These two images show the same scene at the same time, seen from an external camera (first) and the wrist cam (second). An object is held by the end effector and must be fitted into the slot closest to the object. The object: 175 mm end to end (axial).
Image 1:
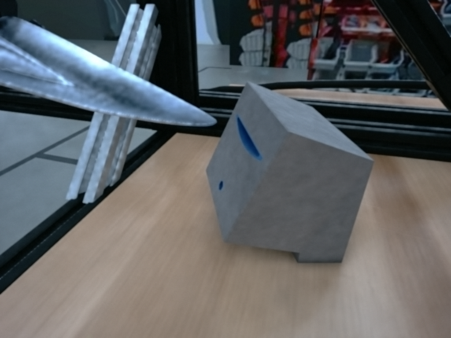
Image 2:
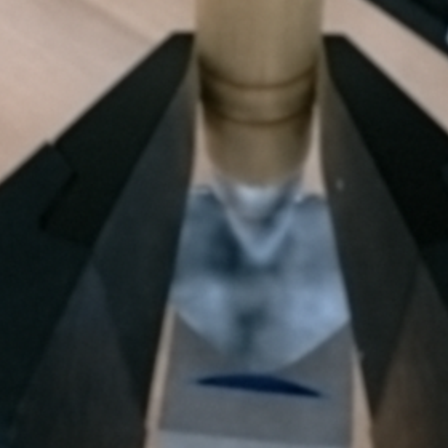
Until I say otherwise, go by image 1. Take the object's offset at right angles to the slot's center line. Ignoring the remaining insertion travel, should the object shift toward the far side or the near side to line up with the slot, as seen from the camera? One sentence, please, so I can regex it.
It should shift toward the far side.

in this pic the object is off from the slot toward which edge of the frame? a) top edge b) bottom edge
a

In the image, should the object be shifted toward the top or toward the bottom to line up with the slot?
Toward the bottom

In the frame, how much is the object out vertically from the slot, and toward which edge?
2.7 mm, toward the top edge

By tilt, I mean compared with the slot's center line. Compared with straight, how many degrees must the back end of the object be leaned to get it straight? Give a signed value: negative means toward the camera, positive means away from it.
+5°

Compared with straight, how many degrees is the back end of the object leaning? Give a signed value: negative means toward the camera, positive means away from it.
-5°

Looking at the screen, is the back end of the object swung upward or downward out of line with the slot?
downward

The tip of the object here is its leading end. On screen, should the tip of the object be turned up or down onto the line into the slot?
down

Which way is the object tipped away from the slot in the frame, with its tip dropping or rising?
rising
